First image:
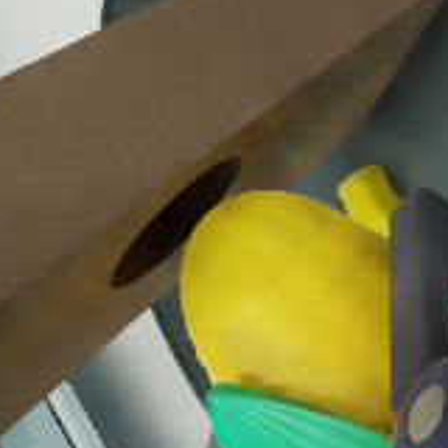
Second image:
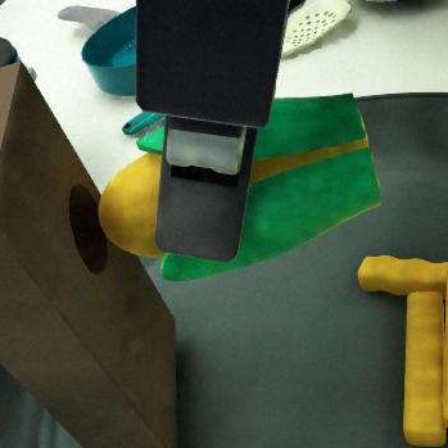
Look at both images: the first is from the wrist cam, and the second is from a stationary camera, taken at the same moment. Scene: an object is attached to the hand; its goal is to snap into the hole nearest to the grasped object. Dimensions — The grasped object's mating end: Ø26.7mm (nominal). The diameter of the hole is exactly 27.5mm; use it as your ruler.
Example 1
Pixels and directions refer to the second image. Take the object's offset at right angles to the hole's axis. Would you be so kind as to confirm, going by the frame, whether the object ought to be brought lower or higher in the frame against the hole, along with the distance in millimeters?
Lower, 0.9 mm
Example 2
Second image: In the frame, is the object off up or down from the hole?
up
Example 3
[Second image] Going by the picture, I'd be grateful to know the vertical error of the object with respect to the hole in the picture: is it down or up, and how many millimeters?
Up, 0.9 mm
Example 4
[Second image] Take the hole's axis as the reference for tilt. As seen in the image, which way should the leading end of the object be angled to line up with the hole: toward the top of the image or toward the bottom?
top
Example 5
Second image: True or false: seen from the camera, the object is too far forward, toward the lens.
False
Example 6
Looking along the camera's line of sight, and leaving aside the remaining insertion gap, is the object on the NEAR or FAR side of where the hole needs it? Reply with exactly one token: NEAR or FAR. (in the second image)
FAR
